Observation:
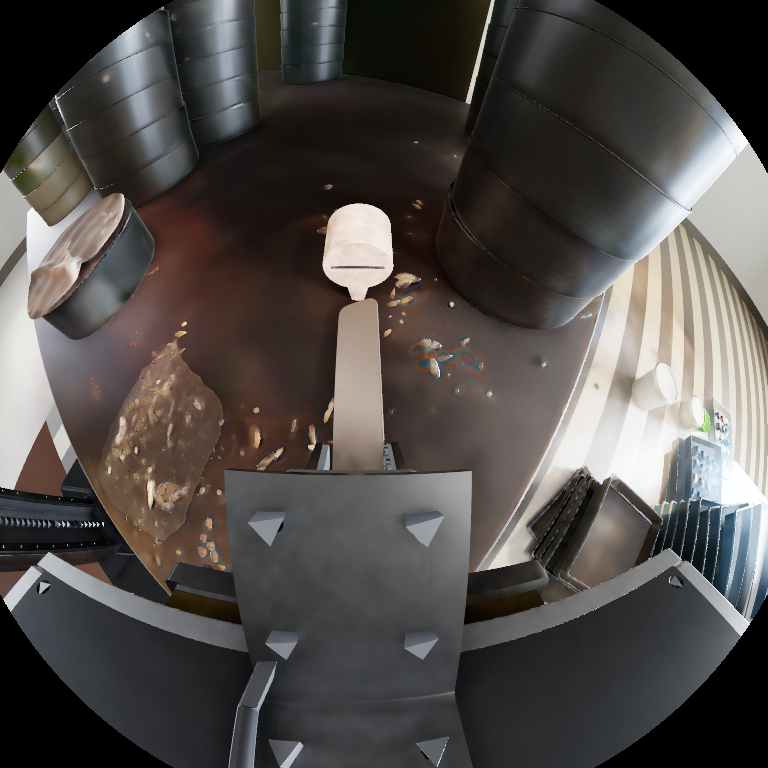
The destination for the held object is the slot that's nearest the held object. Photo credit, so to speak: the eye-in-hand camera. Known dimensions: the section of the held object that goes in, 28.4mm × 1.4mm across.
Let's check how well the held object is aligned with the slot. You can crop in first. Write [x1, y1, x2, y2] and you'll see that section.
[270, 210, 510, 450]
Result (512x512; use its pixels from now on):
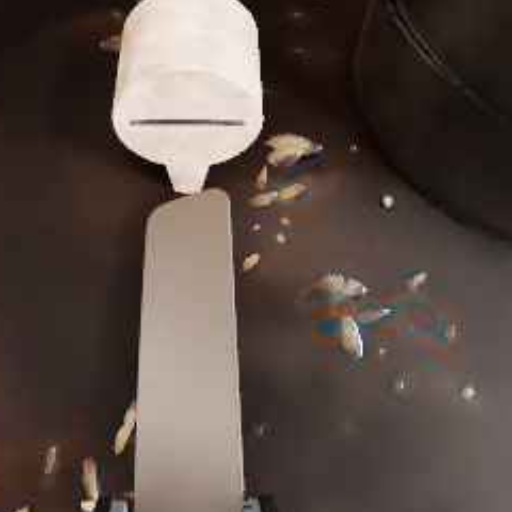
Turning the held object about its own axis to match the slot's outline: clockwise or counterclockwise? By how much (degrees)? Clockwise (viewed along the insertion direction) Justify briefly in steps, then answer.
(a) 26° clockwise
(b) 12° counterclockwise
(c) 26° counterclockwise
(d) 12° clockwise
Across its leading end, its midline runs from [156, 206] to [219, 186]
Matched to the slot, that would run from [152, 196] to [222, 196]
So it's rolled about 26° counterclockwise
Answer: a
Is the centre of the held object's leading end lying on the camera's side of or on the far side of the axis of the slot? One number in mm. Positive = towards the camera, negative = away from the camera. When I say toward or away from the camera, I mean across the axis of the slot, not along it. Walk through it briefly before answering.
Leading end at [187, 196], slot at [187, 122]
Gap along the axis ≈ 15.7 mm
Pushed straight in, it lands at [188, 158]
Its miss has a component of 35.9 px away from the camera
Scale that way ≈ 2.01 px/mm
Offset = 35.9 / 2.01 = 17.9 mm
Answer: -17.9
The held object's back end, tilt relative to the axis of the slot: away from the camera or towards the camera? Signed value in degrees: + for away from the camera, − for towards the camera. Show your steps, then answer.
If it were straight, the held object would be seen about 55° from end-on
It's seen about 48° from end-on
Its back end leans 55 - 48 = 7° towards the camera, so its leading end points away from the camera
Answer: -7
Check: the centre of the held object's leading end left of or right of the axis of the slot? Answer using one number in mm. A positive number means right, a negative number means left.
0.5
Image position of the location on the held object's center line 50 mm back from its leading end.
[185, 333]
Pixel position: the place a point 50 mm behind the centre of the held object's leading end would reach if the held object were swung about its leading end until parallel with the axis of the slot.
[185, 342]
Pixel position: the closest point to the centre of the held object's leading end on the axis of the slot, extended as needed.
[186, 161]
